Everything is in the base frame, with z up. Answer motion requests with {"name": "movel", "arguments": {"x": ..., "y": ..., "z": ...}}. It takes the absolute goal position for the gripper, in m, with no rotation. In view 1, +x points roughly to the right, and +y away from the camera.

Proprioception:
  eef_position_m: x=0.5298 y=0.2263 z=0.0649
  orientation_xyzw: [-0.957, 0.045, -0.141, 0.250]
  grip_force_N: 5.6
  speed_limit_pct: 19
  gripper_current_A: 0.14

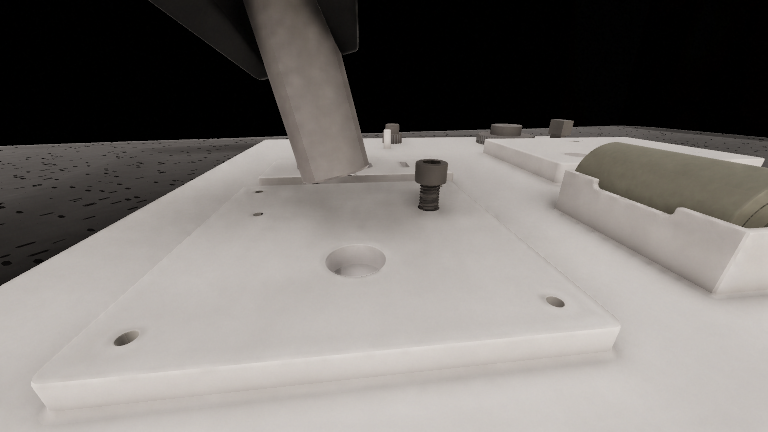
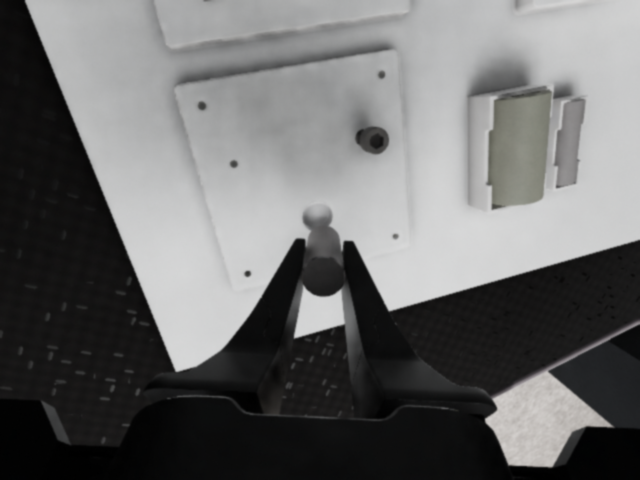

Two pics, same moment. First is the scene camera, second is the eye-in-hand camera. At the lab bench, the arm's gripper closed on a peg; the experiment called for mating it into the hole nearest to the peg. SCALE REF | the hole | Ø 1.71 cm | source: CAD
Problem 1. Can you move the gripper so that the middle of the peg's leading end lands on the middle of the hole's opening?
{"name": "movel", "arguments": {"x": 0.5333, "y": 0.2304, "z": 0.0388}}
